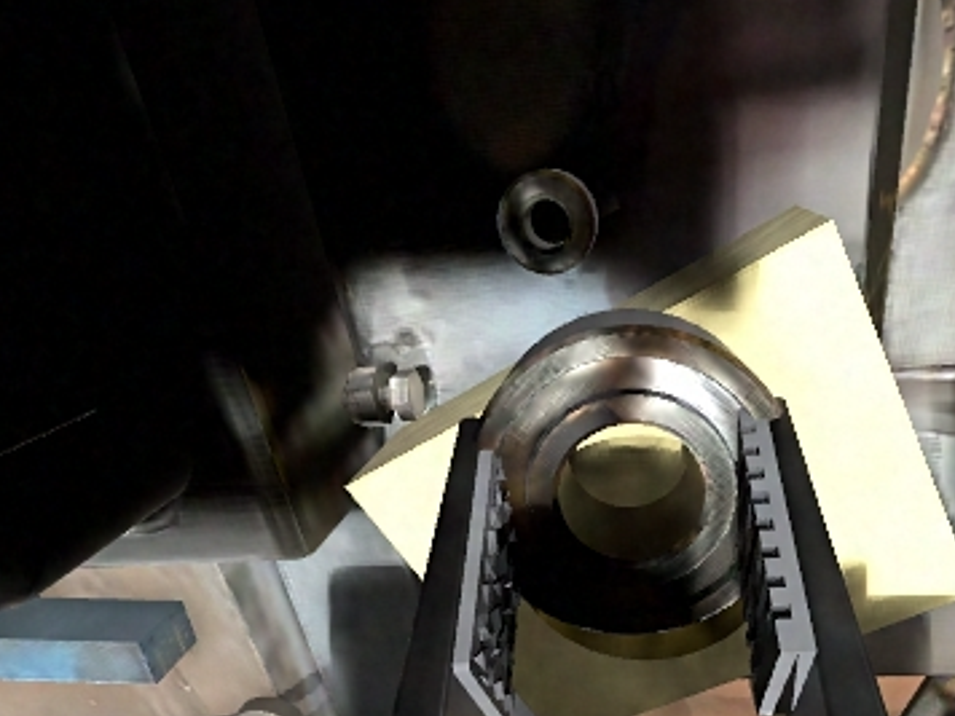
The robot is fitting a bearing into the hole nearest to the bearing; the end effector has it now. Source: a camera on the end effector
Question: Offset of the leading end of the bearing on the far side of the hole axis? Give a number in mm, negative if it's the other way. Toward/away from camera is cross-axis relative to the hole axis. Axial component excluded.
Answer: -25
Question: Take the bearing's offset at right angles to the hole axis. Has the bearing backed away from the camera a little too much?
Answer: No
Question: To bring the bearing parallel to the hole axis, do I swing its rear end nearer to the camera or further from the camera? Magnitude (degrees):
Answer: Further, 6 degrees
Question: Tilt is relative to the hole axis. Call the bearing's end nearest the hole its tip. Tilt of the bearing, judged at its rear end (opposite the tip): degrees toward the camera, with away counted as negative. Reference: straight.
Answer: 6°
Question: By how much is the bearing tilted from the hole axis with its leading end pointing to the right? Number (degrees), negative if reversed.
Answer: -4
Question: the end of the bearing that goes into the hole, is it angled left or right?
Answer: left
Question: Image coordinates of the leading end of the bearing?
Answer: (628, 451)
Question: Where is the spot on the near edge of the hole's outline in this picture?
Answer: (651, 435)
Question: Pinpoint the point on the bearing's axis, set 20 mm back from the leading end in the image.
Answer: (631, 492)
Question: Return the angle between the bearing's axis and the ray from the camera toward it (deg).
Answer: 18 degrees
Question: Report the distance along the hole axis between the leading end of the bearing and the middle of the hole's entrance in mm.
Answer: 3 mm
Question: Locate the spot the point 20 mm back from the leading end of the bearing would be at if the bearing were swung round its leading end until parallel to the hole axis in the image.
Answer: (623, 504)
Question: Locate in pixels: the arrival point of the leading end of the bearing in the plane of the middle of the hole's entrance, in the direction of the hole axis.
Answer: (629, 443)
